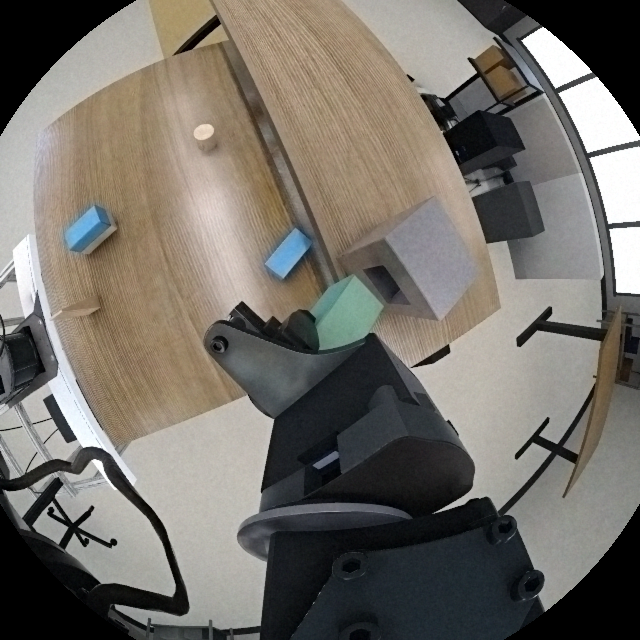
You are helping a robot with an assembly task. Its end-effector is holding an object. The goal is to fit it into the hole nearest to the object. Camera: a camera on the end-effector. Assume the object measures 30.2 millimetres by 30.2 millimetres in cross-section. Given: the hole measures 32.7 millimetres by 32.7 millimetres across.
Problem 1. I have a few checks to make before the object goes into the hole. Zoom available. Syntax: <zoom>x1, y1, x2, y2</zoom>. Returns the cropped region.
<zoom>280, 220, 450, 390</zoom>
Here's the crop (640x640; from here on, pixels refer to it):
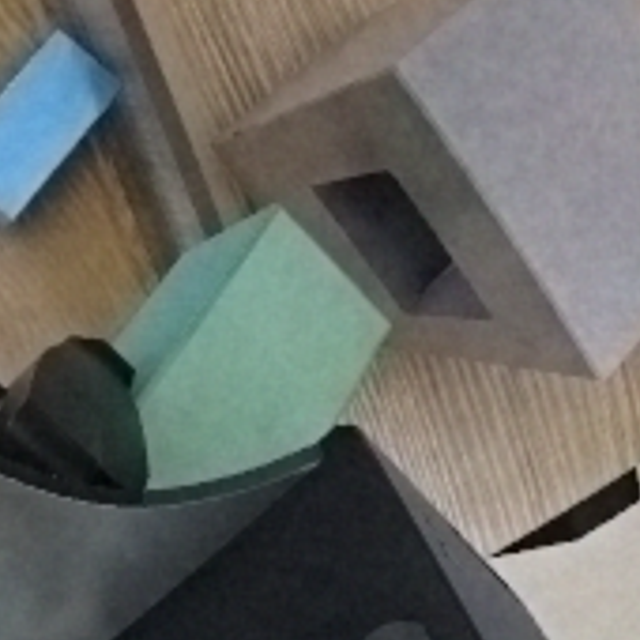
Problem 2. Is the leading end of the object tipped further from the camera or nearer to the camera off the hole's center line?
further
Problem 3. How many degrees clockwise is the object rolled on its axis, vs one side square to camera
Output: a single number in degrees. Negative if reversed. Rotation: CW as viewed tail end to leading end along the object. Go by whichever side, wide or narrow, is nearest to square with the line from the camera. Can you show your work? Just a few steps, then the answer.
Across its leading end, its midline runs from (228, 226) to (340, 342)
Square to the camera, that would run from (215, 239) to (356, 332)
So it's rolled about 21° clockwise
Final answer: 21
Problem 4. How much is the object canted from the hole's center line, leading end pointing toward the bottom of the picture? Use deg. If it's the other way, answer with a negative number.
-12
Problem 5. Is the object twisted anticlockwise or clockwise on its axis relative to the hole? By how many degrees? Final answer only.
0°
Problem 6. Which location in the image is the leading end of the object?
(286, 285)
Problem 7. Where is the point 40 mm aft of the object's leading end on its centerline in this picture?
(172, 457)
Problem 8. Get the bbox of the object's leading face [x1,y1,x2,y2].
[183, 197, 396, 359]
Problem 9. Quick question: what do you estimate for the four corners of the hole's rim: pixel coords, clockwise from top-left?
(309, 186), (389, 169), (495, 321), (404, 313)
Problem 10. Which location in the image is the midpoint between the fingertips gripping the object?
(146, 492)
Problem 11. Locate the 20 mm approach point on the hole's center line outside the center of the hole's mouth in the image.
(322, 320)
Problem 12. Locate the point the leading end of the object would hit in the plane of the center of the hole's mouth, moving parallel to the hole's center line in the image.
(363, 214)
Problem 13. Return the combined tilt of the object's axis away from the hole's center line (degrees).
23°
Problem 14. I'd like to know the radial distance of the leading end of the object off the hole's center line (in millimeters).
8.9 mm
